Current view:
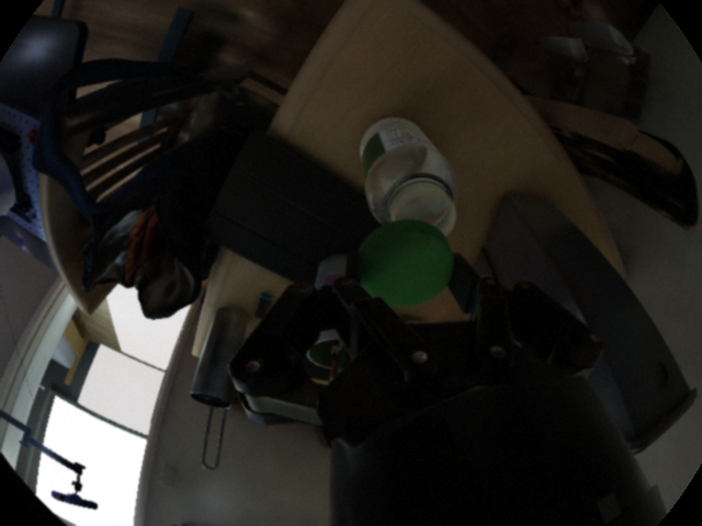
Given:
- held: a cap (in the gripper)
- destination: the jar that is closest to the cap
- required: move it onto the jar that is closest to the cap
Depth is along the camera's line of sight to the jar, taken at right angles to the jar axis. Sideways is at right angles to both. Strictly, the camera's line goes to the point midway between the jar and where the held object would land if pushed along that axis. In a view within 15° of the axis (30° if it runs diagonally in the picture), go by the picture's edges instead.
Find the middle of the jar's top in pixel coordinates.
(425, 221)

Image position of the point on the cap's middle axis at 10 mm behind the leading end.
(406, 271)

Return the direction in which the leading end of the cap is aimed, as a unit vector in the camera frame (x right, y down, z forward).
[0.01, -0.61, 0.79]

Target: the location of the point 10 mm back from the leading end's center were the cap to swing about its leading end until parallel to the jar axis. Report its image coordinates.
(407, 272)

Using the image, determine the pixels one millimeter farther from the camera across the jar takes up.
1.1

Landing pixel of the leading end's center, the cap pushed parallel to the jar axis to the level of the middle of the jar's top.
(396, 227)

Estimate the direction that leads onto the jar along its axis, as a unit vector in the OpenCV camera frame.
[-0.02, -0.68, 0.73]

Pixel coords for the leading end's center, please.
(404, 261)

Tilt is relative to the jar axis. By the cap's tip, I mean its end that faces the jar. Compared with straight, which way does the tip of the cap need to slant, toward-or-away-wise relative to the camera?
Toward the camera

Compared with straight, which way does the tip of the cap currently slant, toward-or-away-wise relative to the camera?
Away from the camera
